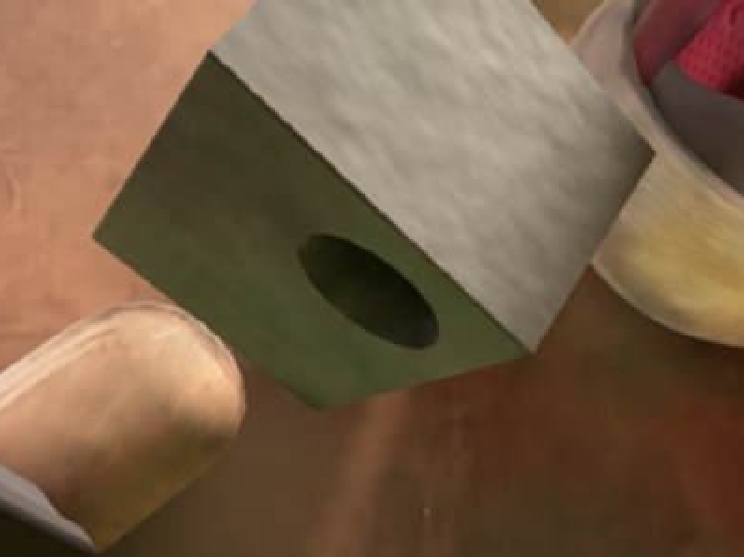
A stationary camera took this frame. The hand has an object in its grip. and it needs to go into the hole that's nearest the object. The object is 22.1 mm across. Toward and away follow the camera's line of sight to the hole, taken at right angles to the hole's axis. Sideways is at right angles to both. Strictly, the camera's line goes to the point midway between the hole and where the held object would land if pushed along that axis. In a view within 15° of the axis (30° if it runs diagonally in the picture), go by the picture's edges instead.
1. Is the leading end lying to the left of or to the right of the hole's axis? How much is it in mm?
Left, 11.7 mm
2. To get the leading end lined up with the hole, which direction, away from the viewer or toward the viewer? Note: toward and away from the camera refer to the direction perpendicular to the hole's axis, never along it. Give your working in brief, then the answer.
Leading end at (216, 343), hole at (368, 294)
Gap along the axis ≈ 22.6 mm
Pushed straight in, it lands at (318, 217)
Its miss has a component of 30.3 px toward the viewer
Scale that way ≈ 3.04 px/mm
Offset = 30.3 / 3.04 = 10.0 mm
Final answer: Away
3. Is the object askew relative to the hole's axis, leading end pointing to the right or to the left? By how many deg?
Right, 14°
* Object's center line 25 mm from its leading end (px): (38, 475)
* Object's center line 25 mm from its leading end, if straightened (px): (81, 509)
